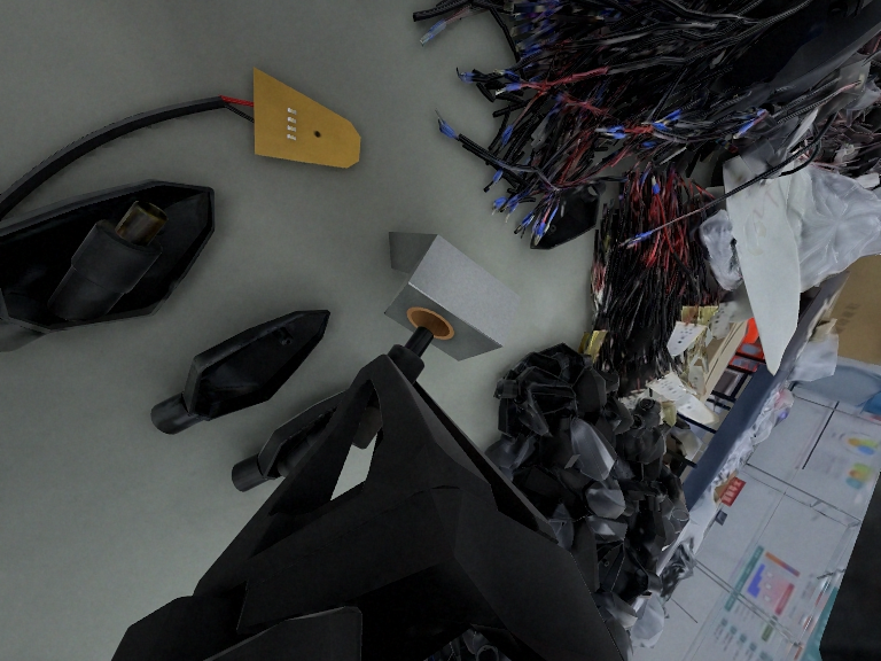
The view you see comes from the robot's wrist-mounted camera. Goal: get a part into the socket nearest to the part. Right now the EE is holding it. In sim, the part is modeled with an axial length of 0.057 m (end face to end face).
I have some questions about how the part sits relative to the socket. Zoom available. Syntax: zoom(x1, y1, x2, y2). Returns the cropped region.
zoom(290, 280, 530, 520)
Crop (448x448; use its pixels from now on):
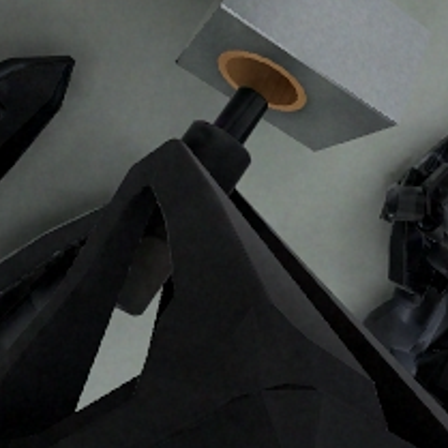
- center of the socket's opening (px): [261, 82]
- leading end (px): [254, 96]
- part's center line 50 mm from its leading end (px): [132, 270]
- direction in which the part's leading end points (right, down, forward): [0.53, -0.78, 0.35]
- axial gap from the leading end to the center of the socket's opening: 6 mm
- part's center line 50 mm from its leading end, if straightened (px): [156, 285]
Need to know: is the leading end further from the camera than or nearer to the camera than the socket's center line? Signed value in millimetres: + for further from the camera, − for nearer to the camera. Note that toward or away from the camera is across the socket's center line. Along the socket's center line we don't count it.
-3
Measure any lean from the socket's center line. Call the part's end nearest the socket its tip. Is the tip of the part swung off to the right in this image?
Yes.
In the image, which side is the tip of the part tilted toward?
Right
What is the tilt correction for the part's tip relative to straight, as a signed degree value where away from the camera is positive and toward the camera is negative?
+5.7°
